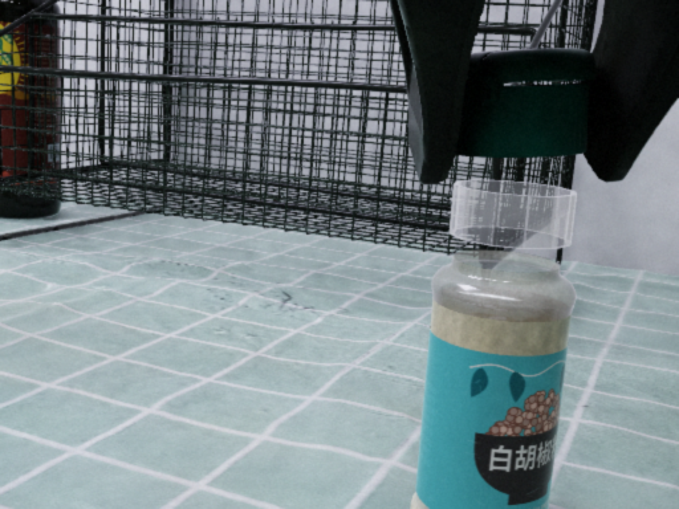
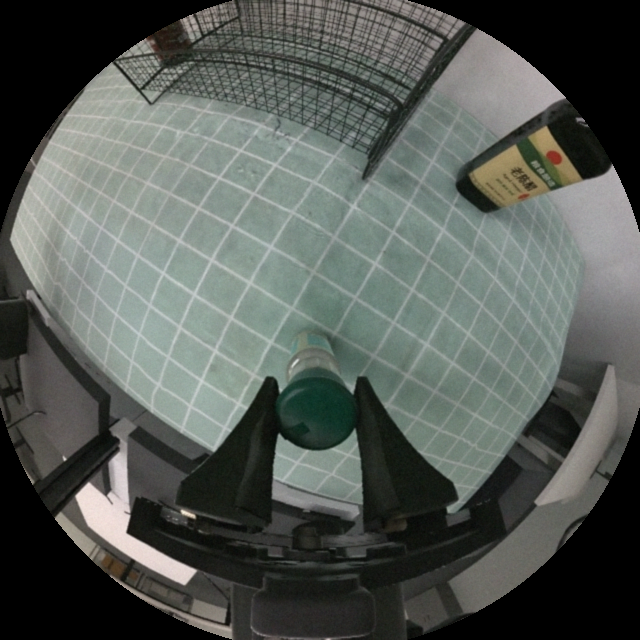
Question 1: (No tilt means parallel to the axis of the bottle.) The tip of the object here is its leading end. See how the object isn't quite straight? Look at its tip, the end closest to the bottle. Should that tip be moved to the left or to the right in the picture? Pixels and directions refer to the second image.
Left
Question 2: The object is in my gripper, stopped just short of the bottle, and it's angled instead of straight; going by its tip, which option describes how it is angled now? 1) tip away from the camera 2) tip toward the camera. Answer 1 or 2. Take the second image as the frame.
1
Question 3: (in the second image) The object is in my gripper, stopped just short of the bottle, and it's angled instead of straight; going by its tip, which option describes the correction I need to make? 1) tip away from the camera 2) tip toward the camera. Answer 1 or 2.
2
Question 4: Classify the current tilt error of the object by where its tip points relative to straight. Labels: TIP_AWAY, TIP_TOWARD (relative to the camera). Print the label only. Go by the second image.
TIP_AWAY
